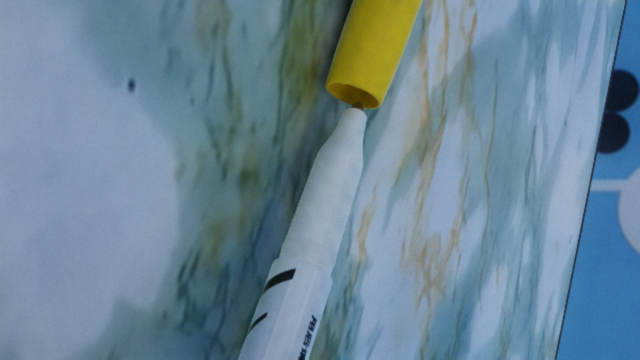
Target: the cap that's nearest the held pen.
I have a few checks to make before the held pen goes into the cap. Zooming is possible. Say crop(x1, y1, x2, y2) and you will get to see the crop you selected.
crop(230, 10, 460, 240)
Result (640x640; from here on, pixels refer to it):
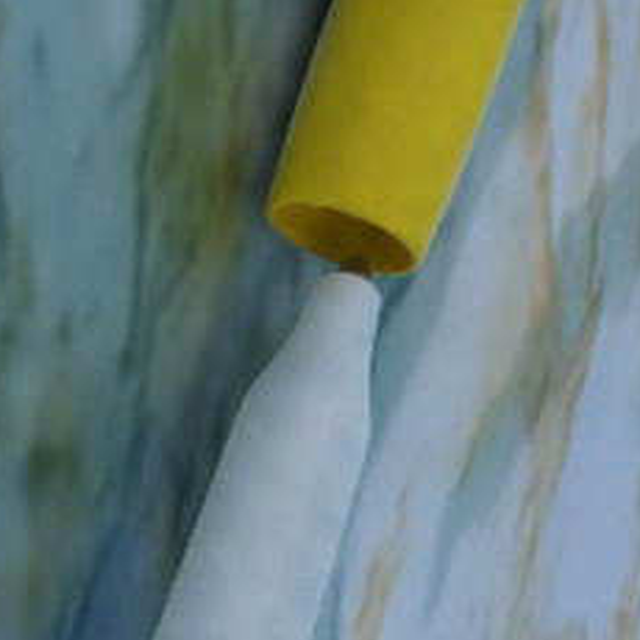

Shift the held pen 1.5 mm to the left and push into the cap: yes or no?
No. Tilt the held pen's rear end 11.4 degrees further from the camera, pivoting on its leading end. Then make that move, and push it straight in.
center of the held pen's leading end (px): (361, 257)
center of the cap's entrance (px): (342, 238)
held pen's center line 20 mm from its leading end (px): (268, 533)
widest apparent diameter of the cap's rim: 146 px
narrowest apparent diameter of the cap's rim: 49 px
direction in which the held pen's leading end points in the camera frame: [0.30, -0.86, 0.41]
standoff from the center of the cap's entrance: 0.6 mm
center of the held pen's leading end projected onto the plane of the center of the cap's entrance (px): (364, 248)
